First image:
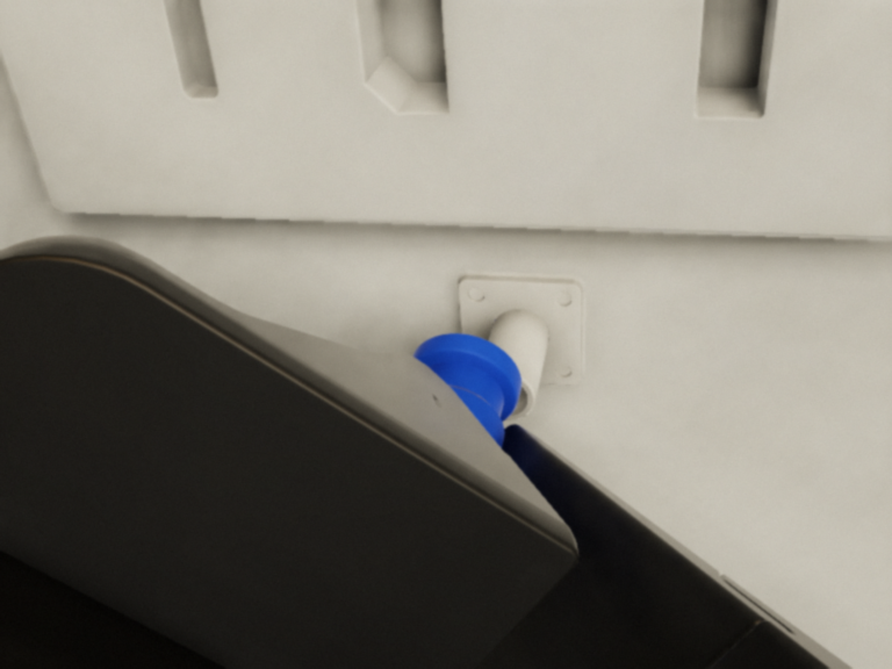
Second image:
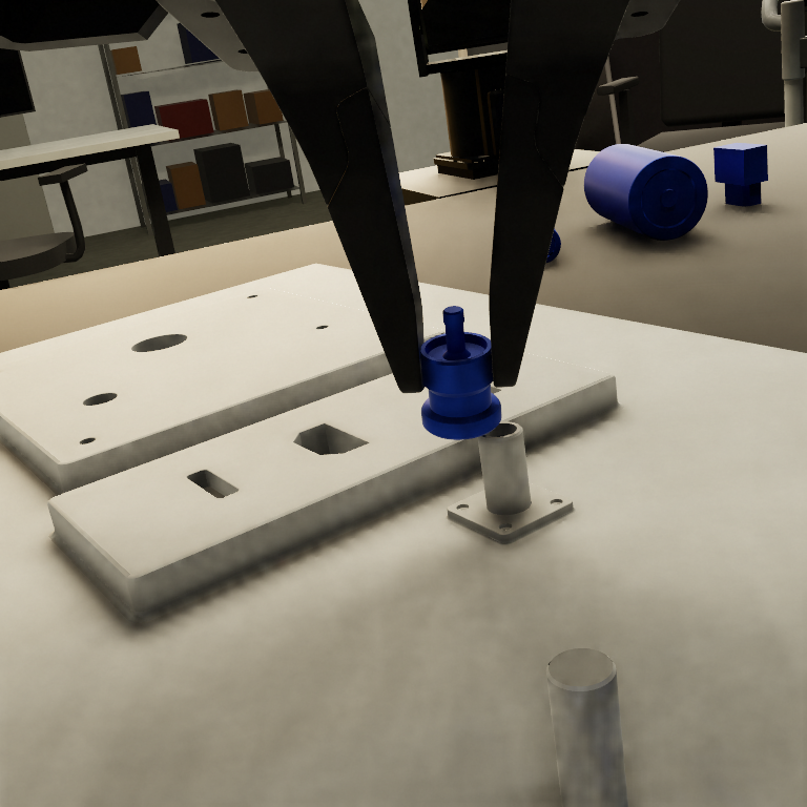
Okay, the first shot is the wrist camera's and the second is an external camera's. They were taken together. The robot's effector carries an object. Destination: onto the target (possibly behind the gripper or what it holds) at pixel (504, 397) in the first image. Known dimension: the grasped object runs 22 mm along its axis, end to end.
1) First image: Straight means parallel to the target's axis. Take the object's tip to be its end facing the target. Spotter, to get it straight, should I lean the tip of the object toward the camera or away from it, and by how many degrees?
Away from the camera, 8°

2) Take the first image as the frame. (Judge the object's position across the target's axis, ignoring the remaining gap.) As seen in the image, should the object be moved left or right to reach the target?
Right

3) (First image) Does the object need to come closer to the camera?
No.

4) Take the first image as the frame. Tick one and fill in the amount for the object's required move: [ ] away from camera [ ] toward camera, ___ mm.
Away from camera, 3.8 mm
